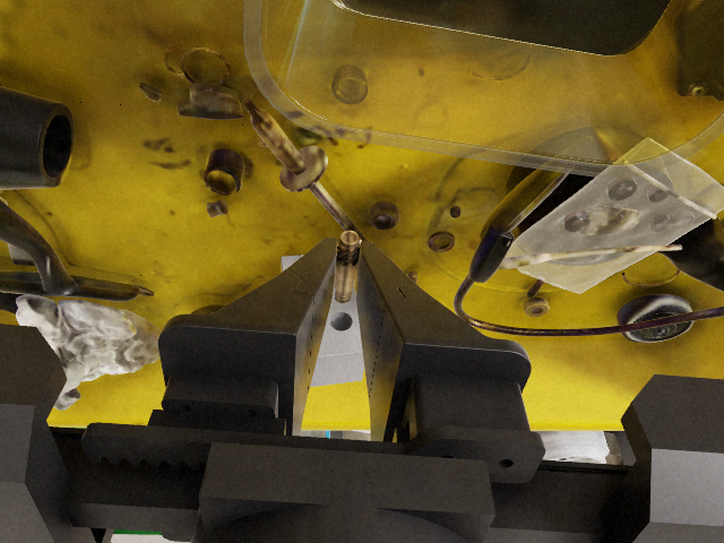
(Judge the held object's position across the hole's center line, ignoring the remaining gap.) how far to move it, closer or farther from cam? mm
closer, 3.2 mm
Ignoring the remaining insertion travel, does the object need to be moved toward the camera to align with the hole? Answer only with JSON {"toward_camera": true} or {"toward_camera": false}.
{"toward_camera": true}
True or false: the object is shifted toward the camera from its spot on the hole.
False
